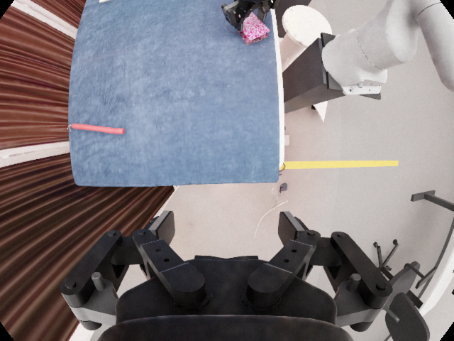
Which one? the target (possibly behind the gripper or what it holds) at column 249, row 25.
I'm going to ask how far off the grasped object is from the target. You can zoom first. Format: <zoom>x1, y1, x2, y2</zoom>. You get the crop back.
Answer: <zoom>210, 0, 310, 100</zoom>
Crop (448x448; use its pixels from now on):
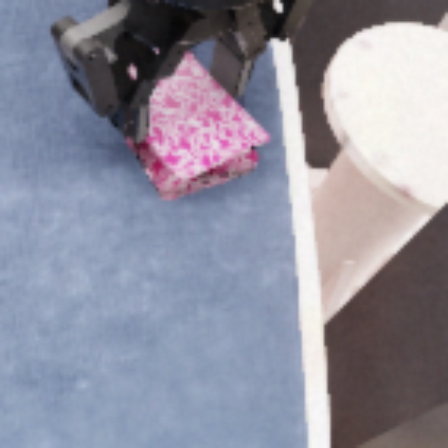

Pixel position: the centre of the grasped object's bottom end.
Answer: (179, 109)

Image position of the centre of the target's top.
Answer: (178, 114)

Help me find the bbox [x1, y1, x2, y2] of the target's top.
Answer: [95, 47, 261, 189]

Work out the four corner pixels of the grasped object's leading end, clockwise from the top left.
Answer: (88, 85), (173, 45), (272, 139), (185, 182)

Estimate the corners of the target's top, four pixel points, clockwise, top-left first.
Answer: (95, 73), (189, 47), (261, 160), (166, 189)

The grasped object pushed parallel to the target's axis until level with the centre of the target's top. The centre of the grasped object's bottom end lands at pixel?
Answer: (178, 115)

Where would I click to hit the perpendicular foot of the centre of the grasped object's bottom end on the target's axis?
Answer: (179, 108)

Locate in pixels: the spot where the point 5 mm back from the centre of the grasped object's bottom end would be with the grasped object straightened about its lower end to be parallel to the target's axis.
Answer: (181, 105)

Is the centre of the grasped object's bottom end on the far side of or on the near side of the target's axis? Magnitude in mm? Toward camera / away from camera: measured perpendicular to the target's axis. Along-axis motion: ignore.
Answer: Can't tell exactly from this view: somewhere between 4 mm to the near side and 6 mm to the far side. A closer look or another angle would help.

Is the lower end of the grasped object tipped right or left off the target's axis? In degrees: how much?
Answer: 5.6° right

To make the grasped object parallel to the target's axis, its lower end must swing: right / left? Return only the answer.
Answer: Left

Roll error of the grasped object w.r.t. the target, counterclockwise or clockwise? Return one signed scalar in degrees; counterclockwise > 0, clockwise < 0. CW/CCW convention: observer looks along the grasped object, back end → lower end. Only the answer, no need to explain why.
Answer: +10.0

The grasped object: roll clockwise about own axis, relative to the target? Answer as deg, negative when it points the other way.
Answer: -10.0
